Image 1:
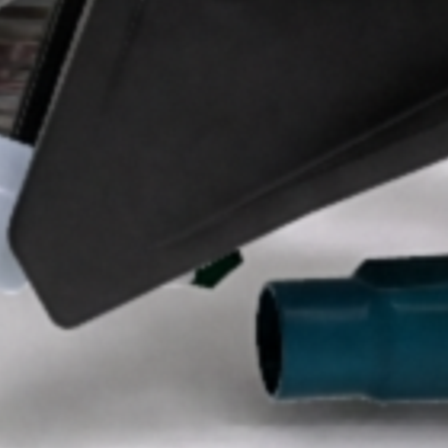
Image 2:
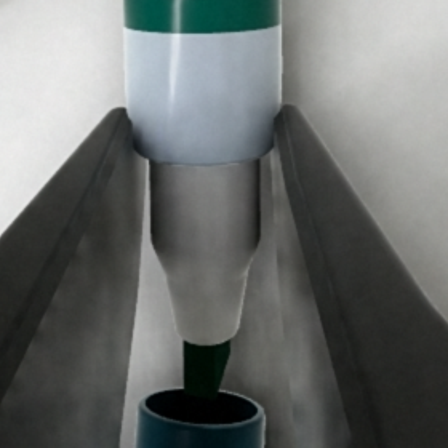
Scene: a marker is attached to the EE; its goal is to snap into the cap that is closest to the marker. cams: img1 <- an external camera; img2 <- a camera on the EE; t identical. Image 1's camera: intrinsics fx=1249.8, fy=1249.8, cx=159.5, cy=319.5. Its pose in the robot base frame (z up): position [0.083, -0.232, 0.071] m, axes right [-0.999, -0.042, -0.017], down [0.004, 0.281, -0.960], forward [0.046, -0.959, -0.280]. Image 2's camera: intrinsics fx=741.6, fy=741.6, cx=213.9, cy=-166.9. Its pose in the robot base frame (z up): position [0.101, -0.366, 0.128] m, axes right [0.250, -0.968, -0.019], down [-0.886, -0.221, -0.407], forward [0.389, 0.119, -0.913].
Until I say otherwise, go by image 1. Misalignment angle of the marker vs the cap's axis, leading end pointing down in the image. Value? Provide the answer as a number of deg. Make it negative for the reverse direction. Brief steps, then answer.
Leading end at (236, 264)
10 mm back along its center line: (152, 245)
If it were straight, that would be at (148, 267)
The difference has a component of 22.0 px up in the image
At about 9.04 px/mm, that's 22.0 / 9.04 = 2.4 mm
Its tail end leans asin(2.4 / 10) = 14° that way, so its leading end points down in the image
=> 14
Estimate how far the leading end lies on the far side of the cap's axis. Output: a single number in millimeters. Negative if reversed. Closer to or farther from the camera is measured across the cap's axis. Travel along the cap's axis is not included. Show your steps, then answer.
Image 1: leading end at (236, 264), cap at (268, 341)
Image 2: leading end at (204, 388), cap at (201, 405)
Let g be the gap along the axis, d the offset away from image 1's camera, and s the offset downward in image 1
s ≈ -9.0 mm
In image 1 it looks 3.2 mm out along the axis: 0.97 g + 0.23 d + 0.01 s = 3.2
In image 2 it looks 0.3 mm across the axis (right is positive): 0.97 d - 0.25 s = 0.3
Solving: g = 3.9 mm, d = -2.0 mm
=> -2.0
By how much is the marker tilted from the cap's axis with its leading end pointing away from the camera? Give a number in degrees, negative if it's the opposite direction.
8
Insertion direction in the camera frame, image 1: [0.99, -0.05, 0.14]
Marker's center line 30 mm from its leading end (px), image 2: (201, 79)
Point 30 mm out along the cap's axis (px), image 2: (217, 114)
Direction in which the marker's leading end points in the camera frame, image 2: [0.02, 0.99, -0.13]
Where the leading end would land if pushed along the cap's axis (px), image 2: (202, 434)
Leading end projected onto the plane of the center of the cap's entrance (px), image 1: (269, 262)
